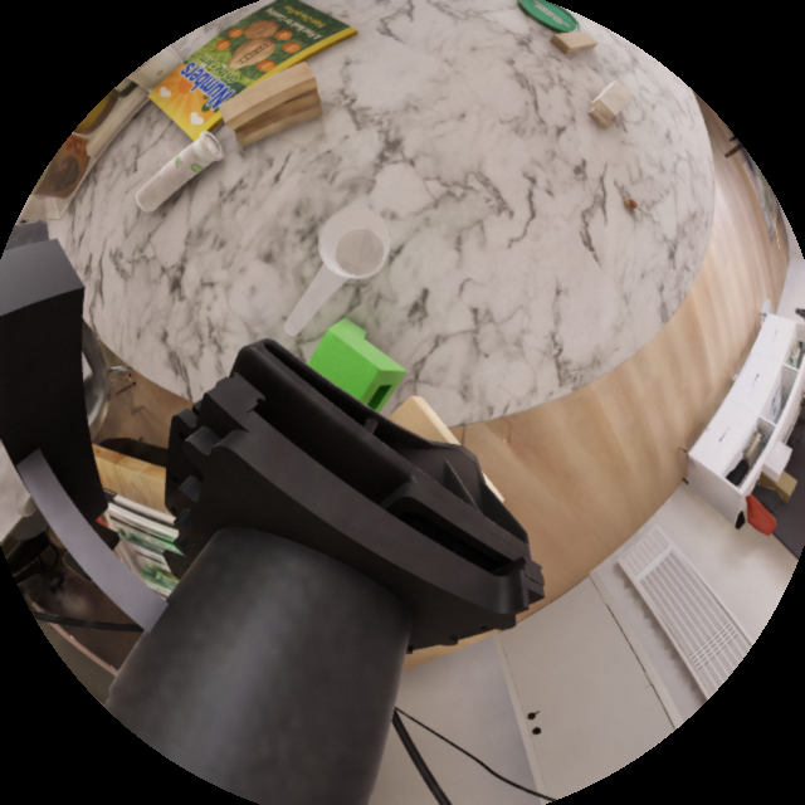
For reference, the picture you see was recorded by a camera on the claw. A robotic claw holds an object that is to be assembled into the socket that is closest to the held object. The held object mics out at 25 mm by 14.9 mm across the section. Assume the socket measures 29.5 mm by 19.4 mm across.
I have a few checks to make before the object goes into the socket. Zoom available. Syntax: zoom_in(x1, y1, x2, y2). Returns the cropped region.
zoom_in(300, 310, 440, 450)
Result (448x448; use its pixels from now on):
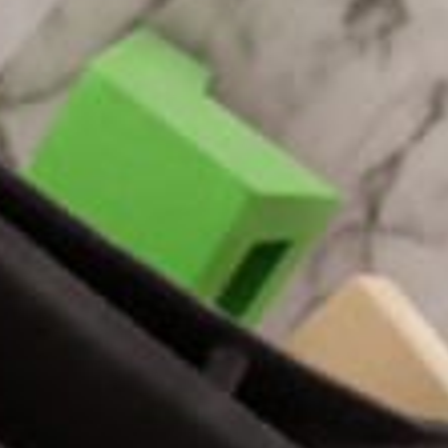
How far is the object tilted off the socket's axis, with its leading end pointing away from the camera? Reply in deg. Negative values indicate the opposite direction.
7
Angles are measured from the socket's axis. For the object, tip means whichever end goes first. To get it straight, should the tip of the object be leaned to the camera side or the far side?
Lean it 7° to the camera side.
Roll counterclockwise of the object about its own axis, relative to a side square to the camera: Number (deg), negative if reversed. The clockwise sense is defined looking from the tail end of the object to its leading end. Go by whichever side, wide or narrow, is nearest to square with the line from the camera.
21
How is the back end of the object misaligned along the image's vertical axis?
Tilted down
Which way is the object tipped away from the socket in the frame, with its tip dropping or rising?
rising
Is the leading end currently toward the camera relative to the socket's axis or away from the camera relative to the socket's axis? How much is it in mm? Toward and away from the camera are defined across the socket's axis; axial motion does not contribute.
Unclear from this view: probably between 7.0 mm toward and 4.0 mm away. A closer look or another angle would help.
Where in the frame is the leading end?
(324, 321)
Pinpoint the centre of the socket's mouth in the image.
(232, 305)
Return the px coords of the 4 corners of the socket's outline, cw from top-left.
(254, 242), (294, 239), (212, 359), (166, 373)
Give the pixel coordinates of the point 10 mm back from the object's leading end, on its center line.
(357, 364)
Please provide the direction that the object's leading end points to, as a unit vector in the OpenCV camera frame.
[-0.58, -0.74, 0.33]
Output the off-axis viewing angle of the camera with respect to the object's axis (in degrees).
72
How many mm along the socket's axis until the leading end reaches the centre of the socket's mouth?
15.9 mm
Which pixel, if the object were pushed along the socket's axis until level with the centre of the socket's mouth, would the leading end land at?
(257, 268)
